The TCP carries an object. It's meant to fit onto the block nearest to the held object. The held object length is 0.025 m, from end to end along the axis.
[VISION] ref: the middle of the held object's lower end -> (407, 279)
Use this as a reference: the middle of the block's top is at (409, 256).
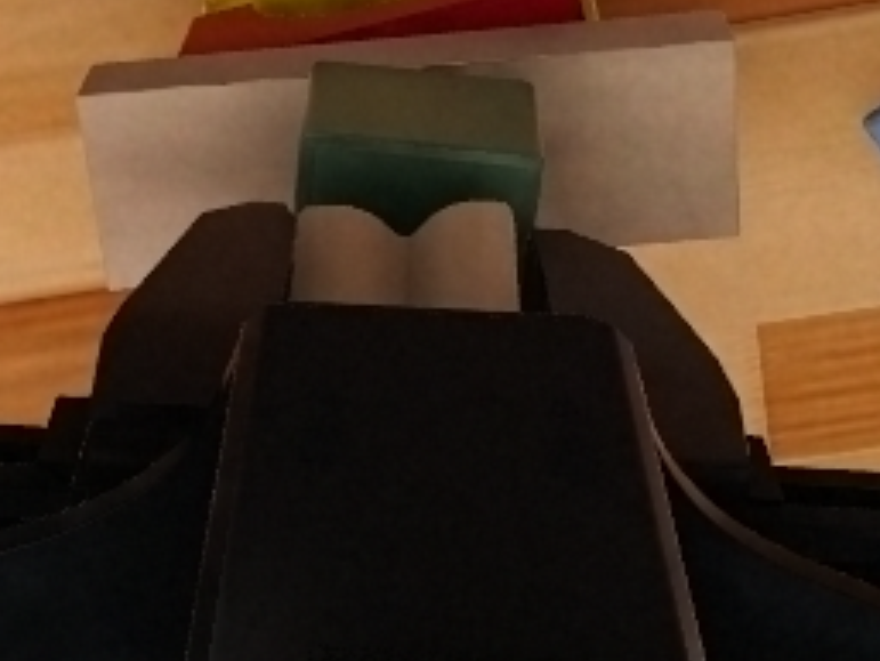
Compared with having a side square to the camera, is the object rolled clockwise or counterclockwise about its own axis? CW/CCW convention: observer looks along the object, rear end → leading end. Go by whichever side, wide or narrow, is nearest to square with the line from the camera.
counterclockwise

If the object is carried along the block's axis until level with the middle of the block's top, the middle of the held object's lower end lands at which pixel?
(407, 254)

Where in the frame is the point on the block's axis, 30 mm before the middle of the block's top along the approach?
(408, 381)

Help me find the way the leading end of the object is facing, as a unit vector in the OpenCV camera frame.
[0.01, -0.60, 0.80]

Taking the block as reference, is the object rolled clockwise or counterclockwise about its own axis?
counterclockwise

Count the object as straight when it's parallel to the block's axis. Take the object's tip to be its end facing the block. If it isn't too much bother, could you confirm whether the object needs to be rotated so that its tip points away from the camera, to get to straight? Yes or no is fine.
Yes

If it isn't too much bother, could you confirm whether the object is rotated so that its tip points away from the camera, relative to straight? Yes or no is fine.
No
